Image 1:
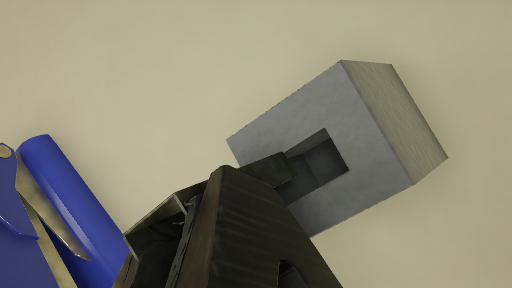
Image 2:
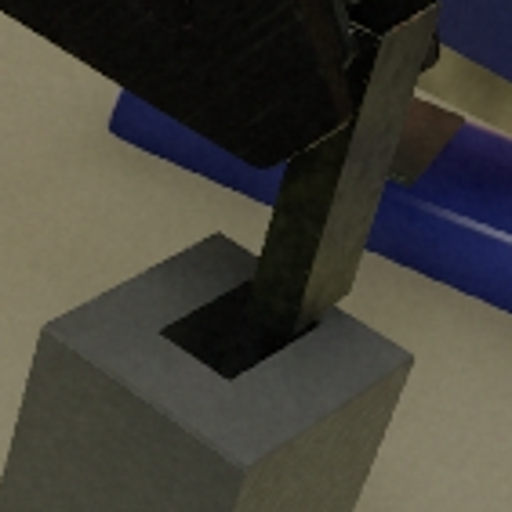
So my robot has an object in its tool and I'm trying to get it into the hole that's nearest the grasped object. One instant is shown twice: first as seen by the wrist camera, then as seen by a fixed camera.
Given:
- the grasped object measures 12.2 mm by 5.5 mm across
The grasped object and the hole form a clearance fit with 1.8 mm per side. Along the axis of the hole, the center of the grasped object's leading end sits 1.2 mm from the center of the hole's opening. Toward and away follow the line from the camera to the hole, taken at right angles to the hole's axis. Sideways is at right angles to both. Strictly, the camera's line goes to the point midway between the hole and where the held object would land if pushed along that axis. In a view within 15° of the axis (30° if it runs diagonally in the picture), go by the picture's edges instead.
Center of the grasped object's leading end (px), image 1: (267, 179)
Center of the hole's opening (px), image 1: (303, 168)
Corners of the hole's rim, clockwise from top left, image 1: (260, 167), (324, 126), (349, 170), (282, 208)
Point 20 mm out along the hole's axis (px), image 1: (251, 188)
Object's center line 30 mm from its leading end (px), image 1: (174, 223)
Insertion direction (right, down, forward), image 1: [0.48, -0.11, 0.87]
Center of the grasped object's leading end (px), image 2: (297, 303)
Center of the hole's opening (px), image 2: (240, 328)
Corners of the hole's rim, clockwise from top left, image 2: (156, 331), (250, 278), (321, 324), (229, 381)
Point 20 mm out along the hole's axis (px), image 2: (295, 165)
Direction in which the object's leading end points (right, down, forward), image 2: [-0.12, 0.84, 0.54]
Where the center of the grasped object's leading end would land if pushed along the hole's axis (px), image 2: (294, 312)
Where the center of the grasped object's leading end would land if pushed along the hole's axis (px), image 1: (270, 178)
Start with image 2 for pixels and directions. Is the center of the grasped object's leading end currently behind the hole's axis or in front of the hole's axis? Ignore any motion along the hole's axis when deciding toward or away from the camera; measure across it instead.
Behind
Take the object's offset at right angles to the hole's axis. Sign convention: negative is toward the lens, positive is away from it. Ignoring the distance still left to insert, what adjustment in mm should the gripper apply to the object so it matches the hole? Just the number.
-5.9
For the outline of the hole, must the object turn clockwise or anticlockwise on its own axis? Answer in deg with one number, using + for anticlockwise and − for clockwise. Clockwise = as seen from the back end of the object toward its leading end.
-4
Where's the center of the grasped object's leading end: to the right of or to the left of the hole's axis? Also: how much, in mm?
Right, 4.5 mm
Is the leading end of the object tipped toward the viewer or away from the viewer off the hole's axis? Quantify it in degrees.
Toward, 1°
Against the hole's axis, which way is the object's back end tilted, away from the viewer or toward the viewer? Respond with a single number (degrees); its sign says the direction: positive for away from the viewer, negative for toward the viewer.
+1
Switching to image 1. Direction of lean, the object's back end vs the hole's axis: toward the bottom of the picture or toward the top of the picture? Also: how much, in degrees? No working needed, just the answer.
Down, 3°
